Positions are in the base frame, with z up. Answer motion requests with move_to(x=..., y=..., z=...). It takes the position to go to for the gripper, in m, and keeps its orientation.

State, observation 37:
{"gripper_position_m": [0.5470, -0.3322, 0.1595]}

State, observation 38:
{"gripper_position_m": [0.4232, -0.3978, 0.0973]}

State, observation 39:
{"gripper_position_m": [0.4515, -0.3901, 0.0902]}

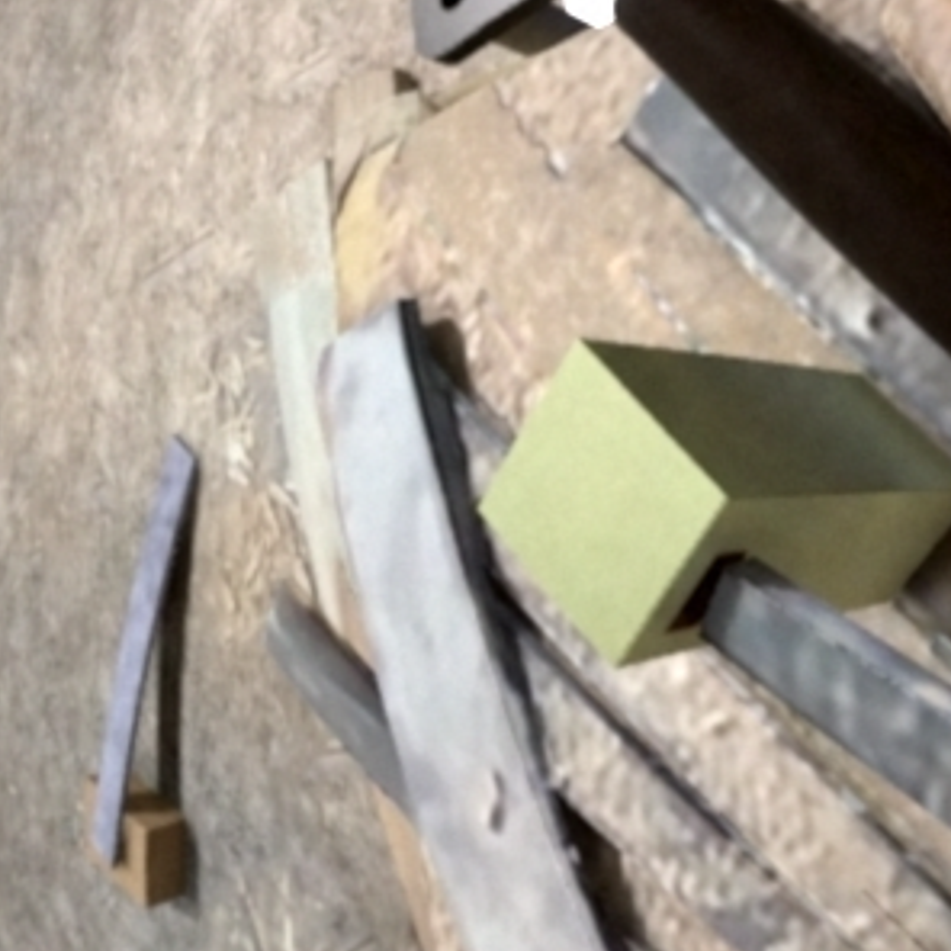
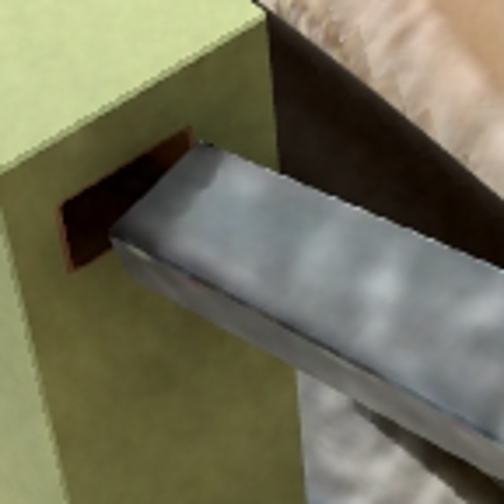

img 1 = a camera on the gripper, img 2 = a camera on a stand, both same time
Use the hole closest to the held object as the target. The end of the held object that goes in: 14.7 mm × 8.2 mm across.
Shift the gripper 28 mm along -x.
move_to(x=0.4235, y=-0.3901, z=0.0902)
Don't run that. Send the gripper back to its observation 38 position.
move_to(x=0.4232, y=-0.3978, z=0.0973)
